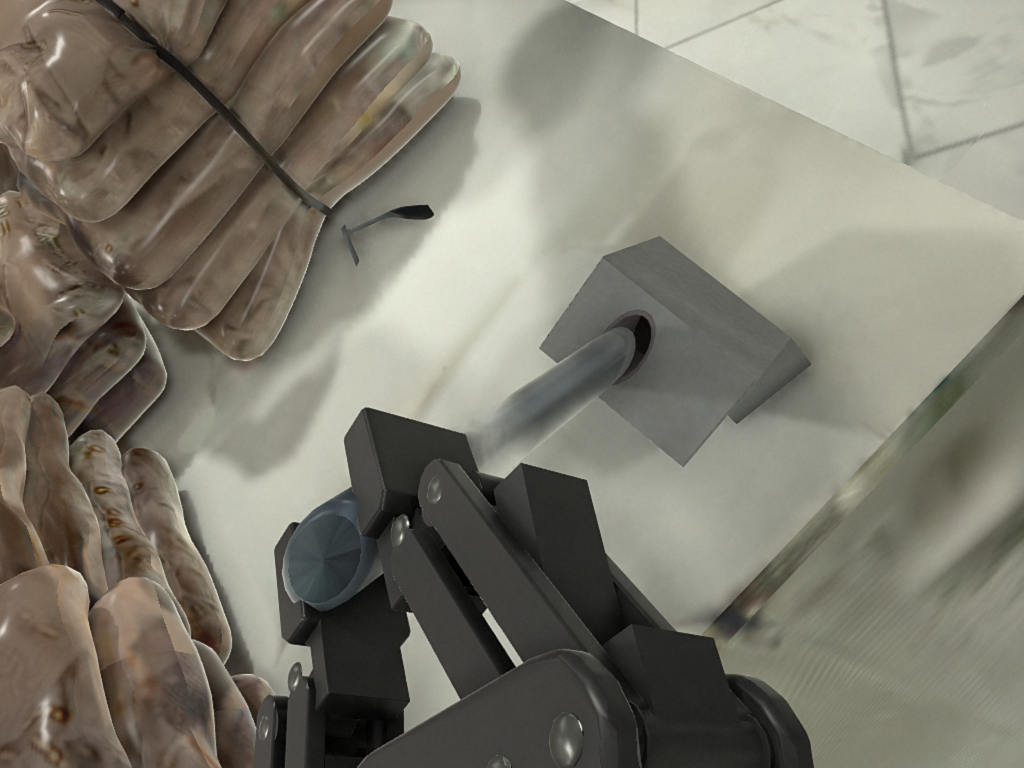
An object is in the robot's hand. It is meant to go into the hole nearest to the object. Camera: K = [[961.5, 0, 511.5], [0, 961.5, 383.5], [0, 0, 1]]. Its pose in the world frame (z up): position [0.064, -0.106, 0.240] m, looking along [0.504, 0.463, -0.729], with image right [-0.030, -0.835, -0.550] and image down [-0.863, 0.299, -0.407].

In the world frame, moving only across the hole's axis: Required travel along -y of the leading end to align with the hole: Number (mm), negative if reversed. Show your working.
Move right ≈ 2.5 mm, along [-0.31, -0.91, -0.26]
Move down in the image ≈ -2.1 mm, along [-0.71, 0.41, -0.58]
y: 2.5 × -0.91 + -2.1 × 0.41 = -3.1 mm
Final answer: 3.1
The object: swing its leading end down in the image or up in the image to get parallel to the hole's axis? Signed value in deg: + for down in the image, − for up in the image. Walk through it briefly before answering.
Leading end at (610, 357)
50 mm back along its center line: (543, 406)
If it were straight, that would be at (539, 403)
The difference has a component of 2.2 px down in the image
At about 4.28 px/mm, that's 2.2 / 4.28 = 0.5 mm
Its back end leans asin(0.5 / 50) = 1° that way, so its leading end points up in the image
Final answer: 1
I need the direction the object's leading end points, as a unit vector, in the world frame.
[0.65, 0.01, -0.76]
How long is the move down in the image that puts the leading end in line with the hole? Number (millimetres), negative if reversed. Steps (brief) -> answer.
Leading end at (610, 357), hole at (623, 348)
Gap along the axis ≈ 3.3 mm
Pushed straight in, it lands at (614, 354)
Its miss has a component of 7.6 px down in the image
Scale that way ≈ 3.58 px/mm
Offset = 7.6 / 3.58 = 2.1 mm
Final answer: -2.1
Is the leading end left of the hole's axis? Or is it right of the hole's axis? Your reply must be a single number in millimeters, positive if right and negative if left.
-2.5
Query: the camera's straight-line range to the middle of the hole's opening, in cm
26.3 cm
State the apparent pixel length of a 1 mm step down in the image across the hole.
3.6
